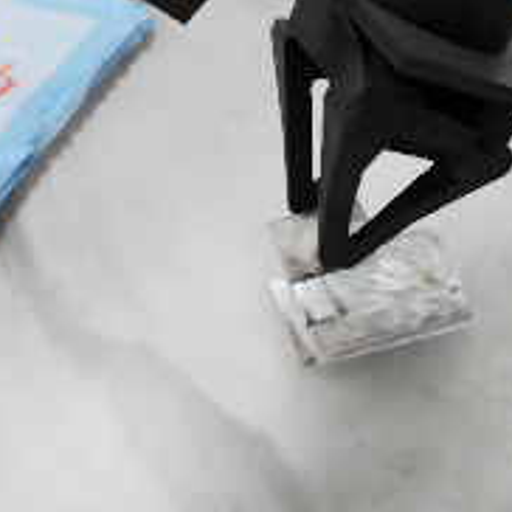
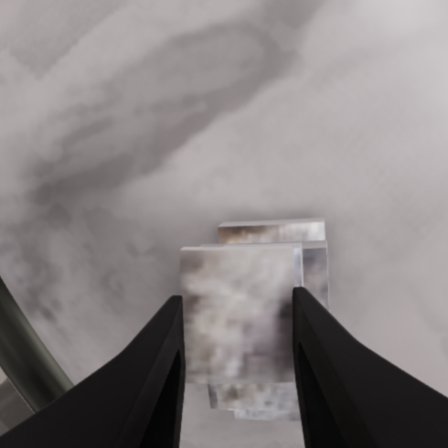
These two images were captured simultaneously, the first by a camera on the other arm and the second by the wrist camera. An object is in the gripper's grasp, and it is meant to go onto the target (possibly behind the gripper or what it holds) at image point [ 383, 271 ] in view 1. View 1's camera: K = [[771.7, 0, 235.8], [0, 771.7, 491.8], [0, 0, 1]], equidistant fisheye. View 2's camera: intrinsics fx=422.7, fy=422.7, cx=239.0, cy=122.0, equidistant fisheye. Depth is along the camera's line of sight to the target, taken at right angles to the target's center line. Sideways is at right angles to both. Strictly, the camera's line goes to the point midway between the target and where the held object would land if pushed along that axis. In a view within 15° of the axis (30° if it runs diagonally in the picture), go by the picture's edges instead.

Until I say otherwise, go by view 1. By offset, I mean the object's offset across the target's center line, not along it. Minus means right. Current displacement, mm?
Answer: 25 mm
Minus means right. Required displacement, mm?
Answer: -25 mm
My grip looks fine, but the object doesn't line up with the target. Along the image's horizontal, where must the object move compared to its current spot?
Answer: To the right of it.
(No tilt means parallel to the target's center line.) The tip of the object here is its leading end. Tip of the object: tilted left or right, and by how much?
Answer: Right by 13.2°
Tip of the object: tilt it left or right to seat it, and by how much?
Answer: Left by 13.2°
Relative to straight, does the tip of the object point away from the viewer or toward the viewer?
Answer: toward
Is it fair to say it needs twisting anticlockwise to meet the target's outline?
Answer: Yes
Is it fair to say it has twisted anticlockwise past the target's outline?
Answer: No
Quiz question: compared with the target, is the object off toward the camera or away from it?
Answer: Toward it
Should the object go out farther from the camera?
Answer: Yes
